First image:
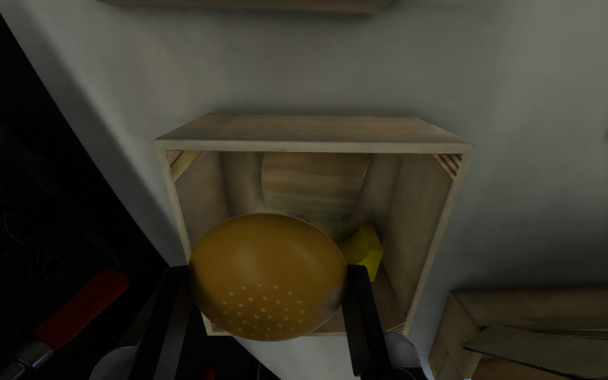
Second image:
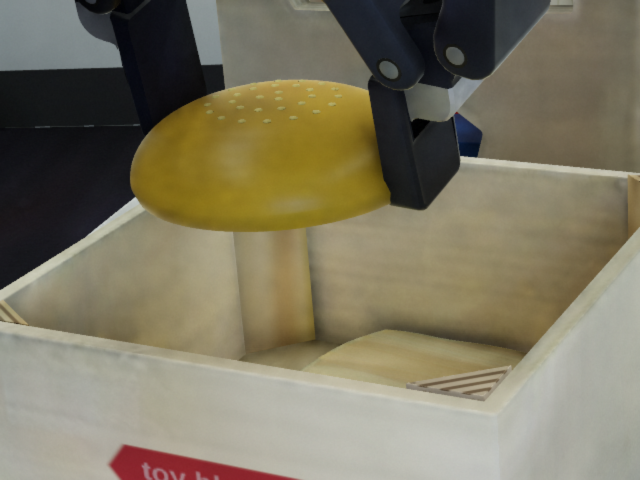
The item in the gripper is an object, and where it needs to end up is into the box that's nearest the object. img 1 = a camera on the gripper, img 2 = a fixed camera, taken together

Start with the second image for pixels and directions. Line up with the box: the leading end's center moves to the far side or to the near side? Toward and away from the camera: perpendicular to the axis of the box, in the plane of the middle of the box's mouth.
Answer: Near side
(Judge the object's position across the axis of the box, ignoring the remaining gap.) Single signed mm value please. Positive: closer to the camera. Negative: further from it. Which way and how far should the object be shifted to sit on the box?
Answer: 14.5
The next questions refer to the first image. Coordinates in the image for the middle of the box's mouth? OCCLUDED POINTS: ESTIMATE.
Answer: (310, 262)
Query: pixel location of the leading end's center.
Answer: (270, 272)
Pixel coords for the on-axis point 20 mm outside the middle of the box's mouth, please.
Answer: (311, 294)
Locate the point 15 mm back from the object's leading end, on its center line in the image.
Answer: (265, 300)
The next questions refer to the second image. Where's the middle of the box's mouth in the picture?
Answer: (345, 246)
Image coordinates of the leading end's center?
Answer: (281, 181)
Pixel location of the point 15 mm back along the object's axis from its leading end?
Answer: (275, 122)
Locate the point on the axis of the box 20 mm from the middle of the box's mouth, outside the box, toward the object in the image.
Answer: (339, 166)
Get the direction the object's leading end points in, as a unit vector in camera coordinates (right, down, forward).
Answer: [0.09, 0.92, 0.37]
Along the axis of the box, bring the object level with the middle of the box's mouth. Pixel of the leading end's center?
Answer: (285, 229)
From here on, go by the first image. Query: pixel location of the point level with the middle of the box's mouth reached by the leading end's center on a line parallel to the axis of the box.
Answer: (273, 254)
